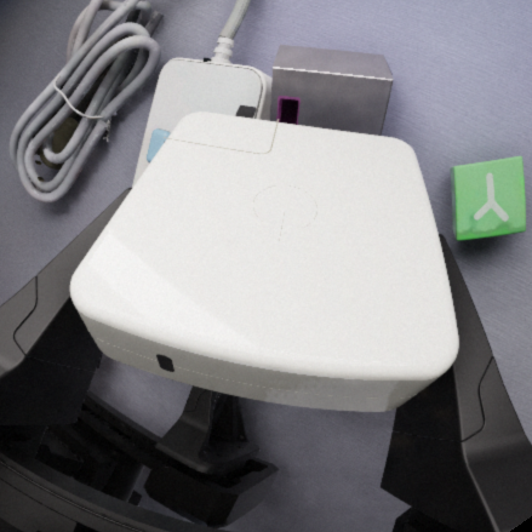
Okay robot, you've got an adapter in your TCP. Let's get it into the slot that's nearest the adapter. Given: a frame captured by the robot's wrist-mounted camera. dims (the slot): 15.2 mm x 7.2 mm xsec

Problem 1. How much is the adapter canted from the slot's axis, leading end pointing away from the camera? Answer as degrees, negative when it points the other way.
1
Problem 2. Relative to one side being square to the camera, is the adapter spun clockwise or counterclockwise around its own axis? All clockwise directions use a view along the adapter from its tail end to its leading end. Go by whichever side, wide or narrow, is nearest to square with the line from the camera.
Counterclockwise
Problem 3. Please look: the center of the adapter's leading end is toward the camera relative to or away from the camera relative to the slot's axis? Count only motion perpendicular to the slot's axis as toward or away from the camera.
Away
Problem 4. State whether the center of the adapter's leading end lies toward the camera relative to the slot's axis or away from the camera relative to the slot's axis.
Away
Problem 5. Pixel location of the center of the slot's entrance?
(287, 117)
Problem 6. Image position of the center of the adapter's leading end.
(247, 122)
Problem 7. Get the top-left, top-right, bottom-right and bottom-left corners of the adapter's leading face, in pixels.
(239, 104), (256, 106), (254, 139), (238, 137)
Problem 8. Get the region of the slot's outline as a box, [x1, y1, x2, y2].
[277, 98, 298, 134]
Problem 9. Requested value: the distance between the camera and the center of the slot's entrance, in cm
13.8 cm
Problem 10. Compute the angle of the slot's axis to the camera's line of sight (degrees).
31°
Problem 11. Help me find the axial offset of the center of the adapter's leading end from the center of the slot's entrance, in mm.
6.4 mm
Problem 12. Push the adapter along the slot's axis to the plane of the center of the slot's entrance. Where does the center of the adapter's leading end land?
(250, 113)
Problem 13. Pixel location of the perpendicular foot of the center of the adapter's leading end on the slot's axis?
(285, 125)
